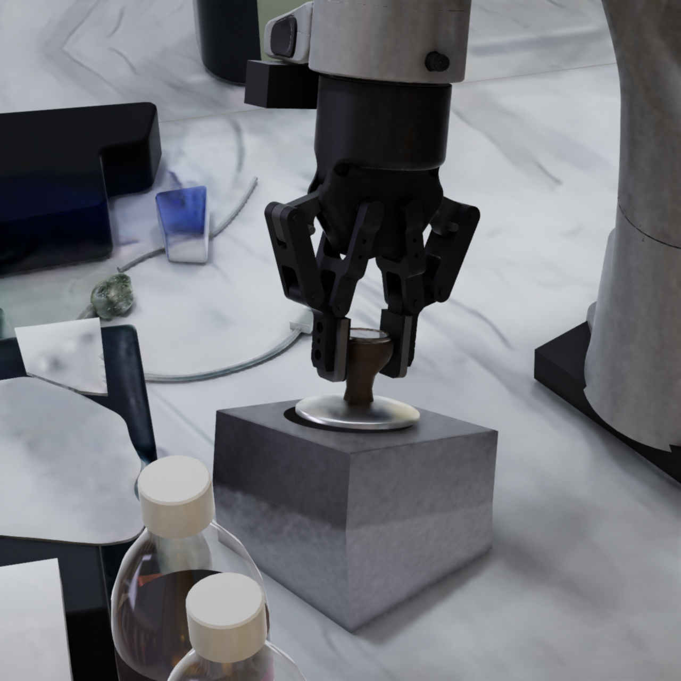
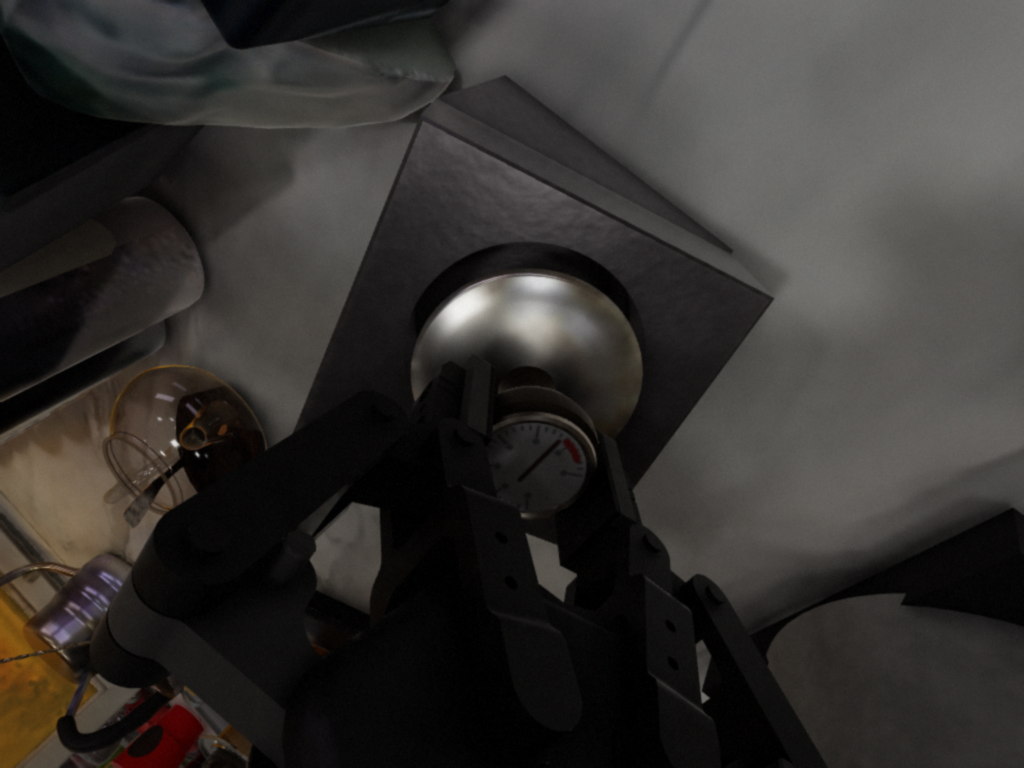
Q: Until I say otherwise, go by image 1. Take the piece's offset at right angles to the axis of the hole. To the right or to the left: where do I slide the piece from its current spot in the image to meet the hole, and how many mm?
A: To the left, 4.8 mm

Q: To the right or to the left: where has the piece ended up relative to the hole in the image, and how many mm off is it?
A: To the right, 4.8 mm

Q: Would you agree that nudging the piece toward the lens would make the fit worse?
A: Yes

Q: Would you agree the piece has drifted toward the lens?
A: Yes

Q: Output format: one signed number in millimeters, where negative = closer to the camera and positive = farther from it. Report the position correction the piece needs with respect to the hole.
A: 1.2
